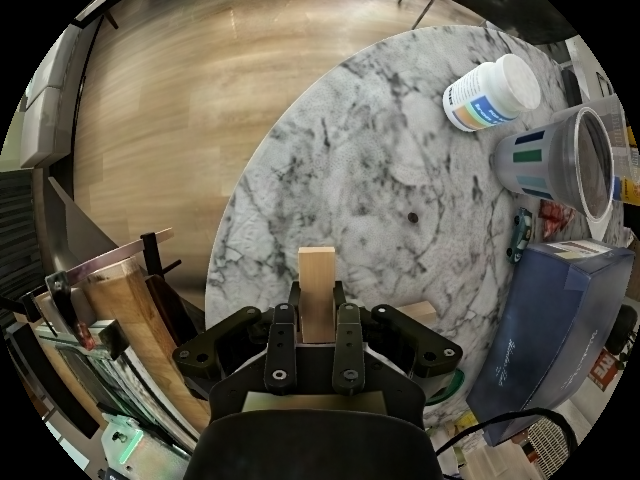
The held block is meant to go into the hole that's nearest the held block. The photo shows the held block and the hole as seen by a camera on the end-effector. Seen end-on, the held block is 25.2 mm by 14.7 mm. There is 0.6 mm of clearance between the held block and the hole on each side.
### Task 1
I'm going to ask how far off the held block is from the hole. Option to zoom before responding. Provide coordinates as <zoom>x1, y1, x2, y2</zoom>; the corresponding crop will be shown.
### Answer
<zoom>260, 230, 430, 400</zoom>
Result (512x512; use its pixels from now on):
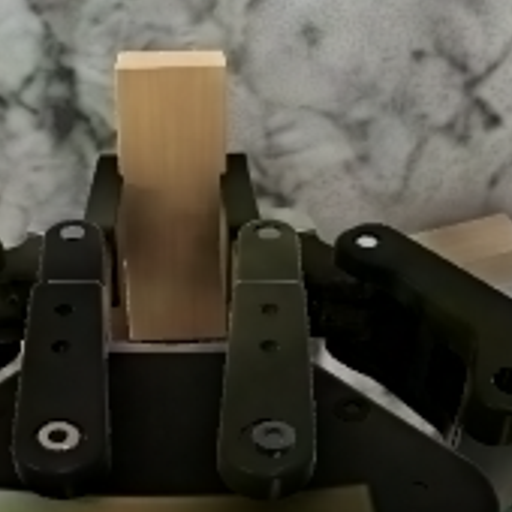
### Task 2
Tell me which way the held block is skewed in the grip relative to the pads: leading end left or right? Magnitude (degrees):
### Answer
0 deg
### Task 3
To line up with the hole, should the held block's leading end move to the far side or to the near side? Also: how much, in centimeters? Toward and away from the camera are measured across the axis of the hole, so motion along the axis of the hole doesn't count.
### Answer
0.9 cm to the near side
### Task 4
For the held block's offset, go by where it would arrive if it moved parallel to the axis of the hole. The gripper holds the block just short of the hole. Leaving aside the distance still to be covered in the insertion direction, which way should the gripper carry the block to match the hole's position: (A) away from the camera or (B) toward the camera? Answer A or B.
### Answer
B
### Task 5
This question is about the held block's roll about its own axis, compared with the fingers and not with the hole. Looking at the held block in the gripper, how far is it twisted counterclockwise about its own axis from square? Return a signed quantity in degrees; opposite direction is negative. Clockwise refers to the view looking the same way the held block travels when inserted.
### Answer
1
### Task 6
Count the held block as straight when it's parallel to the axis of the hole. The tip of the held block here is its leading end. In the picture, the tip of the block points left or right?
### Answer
right
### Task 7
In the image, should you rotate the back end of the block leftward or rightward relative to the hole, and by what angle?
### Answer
Rightward, 3°
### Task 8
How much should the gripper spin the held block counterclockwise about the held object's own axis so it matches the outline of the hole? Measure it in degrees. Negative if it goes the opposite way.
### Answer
-1
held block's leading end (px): (177, 324)
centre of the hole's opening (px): (175, 361)
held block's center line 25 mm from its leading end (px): (175, 247)
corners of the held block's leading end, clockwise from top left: (132, 310), (222, 307), (225, 339), (130, 341)
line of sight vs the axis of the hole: 48 deg
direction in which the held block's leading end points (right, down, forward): [0.02, 0.98, 0.21]
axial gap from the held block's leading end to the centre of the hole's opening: 0.6 cm
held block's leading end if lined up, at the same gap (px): (175, 345)
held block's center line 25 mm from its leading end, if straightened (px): (180, 249)
